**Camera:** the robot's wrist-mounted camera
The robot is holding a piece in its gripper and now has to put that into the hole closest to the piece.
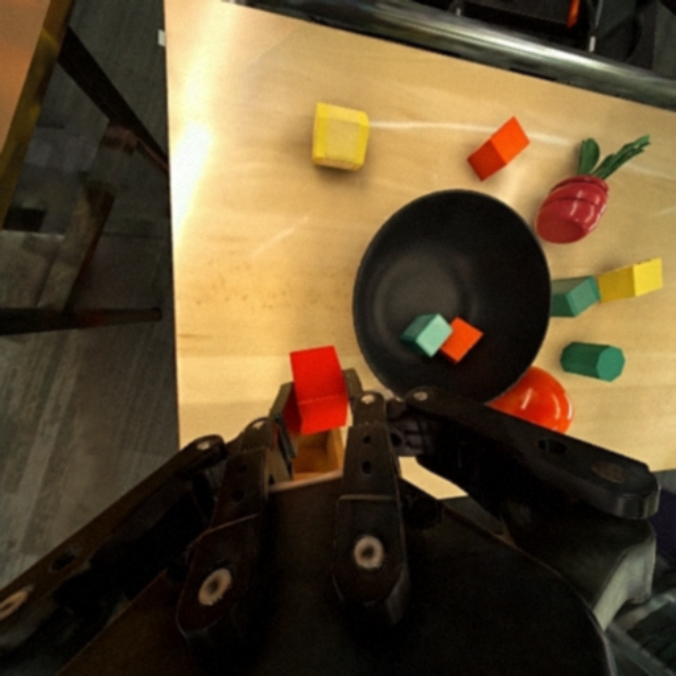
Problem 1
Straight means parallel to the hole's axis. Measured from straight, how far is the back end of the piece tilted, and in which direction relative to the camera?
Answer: 20.0°, toward the camera

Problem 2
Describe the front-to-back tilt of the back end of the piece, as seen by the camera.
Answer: Leaning toward the camera

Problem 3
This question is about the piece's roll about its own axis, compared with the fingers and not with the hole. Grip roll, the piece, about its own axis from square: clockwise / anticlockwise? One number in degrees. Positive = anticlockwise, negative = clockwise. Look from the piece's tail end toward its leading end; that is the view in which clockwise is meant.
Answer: +4.9

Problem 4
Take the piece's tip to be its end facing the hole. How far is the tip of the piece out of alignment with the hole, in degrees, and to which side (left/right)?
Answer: 6.9 degrees, right

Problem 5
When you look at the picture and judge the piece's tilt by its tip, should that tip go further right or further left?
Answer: The tip should go further left.

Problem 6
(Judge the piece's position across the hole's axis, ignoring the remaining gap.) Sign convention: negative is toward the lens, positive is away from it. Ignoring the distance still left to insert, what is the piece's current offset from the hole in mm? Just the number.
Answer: 11

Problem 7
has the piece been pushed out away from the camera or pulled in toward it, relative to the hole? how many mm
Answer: pushed out away from the camera, 11 mm

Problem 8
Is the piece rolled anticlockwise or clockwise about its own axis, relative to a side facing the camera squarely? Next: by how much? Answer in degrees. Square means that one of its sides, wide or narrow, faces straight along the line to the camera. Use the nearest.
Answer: anticlockwise, 8.3°

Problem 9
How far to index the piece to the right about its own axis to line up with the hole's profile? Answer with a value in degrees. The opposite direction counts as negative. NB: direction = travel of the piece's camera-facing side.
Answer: -6.2
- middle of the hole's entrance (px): (313, 446)
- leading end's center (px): (319, 404)
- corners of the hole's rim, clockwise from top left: (291, 424), (331, 424), (339, 472), (291, 473)
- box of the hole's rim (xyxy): [291, 424, 339, 473]
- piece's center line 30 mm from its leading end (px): (317, 377)
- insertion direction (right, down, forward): [-0.18, 0.89, 0.43]
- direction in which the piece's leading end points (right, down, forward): [-0.03, 0.70, 0.71]
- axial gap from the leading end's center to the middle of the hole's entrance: 26 mm
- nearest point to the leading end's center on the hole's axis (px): (319, 416)
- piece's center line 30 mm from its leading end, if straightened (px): (326, 366)
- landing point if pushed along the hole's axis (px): (313, 433)
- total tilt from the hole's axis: 21.1°
